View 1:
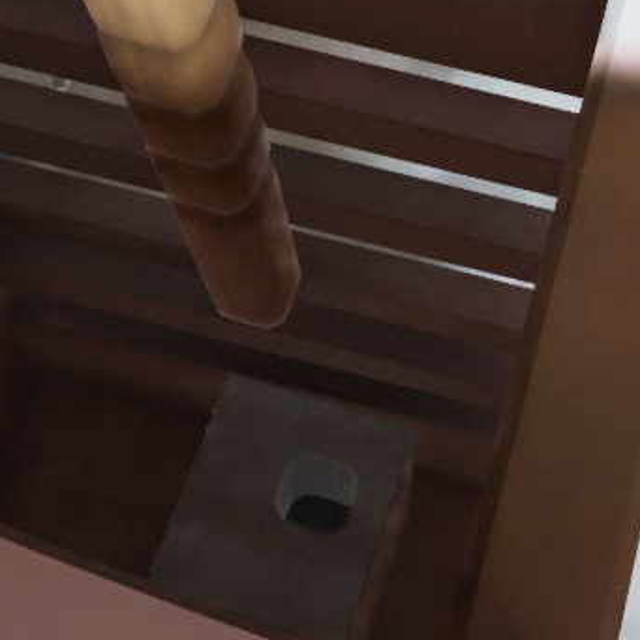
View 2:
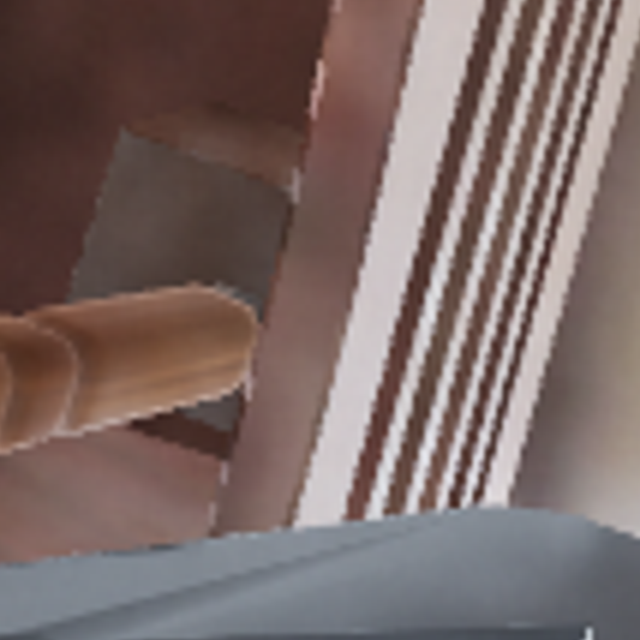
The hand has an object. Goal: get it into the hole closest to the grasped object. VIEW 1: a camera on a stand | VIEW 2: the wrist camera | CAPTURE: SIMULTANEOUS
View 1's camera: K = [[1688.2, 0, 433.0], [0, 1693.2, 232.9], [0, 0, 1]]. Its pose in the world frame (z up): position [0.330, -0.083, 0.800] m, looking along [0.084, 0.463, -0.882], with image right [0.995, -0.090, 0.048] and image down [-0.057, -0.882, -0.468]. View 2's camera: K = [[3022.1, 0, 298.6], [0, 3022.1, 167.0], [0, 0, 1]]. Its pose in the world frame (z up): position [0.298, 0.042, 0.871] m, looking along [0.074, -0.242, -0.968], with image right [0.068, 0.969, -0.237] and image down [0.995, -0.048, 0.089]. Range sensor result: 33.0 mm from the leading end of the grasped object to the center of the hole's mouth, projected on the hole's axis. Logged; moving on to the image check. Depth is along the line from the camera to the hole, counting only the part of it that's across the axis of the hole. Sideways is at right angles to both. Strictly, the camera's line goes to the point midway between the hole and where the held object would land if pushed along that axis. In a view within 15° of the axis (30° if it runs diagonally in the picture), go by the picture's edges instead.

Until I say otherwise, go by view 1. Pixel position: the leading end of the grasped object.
(257, 288)
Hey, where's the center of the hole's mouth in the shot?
(316, 491)
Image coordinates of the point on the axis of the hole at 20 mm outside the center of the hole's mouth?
(313, 420)
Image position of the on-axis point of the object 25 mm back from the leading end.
(223, 186)
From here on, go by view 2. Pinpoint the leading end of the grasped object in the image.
(212, 339)
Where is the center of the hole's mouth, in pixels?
(233, 337)
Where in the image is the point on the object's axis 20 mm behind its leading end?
(89, 365)
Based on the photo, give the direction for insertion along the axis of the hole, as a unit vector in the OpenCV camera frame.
[0.24, -0.09, 0.97]
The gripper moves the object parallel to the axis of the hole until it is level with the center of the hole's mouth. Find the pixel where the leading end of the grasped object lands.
(319, 281)
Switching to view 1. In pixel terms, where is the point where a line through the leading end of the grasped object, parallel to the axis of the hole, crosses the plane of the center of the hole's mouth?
(271, 425)
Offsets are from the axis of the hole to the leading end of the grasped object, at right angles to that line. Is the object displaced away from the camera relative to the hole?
Yes
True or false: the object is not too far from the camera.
False
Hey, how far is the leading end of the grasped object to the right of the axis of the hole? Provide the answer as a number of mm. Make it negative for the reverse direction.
-4.2
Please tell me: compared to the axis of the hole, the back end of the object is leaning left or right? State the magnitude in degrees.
4 degrees left
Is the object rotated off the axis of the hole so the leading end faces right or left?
right
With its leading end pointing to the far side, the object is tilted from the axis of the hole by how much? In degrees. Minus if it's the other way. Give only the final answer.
8
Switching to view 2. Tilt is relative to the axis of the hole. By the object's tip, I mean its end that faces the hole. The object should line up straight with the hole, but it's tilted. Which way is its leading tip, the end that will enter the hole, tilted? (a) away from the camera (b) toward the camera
b
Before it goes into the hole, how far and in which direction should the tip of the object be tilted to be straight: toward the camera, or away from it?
6° away from the camera
